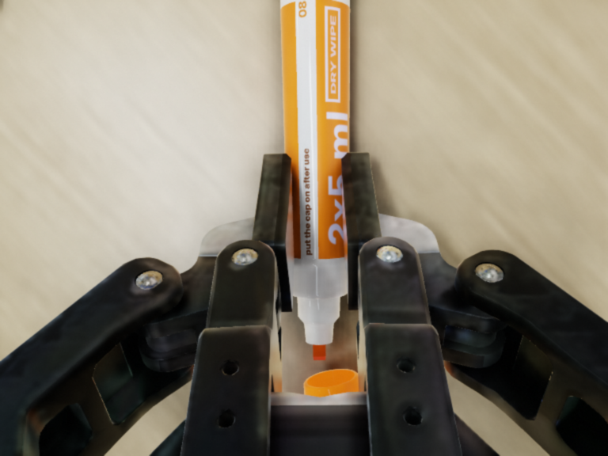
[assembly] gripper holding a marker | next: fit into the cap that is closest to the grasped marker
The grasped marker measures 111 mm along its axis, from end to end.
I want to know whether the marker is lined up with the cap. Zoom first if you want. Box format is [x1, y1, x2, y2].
[240, 260, 390, 410]
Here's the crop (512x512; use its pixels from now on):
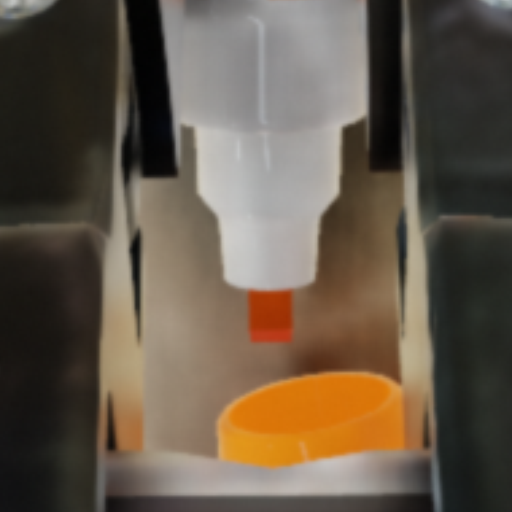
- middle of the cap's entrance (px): (309, 403)
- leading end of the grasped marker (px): (270, 347)
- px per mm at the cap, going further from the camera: 4.1
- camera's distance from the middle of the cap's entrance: 15.9 cm
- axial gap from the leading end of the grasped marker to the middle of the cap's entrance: 4.0 mm
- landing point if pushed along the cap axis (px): (279, 395)
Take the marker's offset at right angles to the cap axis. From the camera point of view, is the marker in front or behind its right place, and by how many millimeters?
Behind, 3.3 mm
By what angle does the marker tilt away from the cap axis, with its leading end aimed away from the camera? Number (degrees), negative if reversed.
1
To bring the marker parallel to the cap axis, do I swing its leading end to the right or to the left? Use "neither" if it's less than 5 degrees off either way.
right
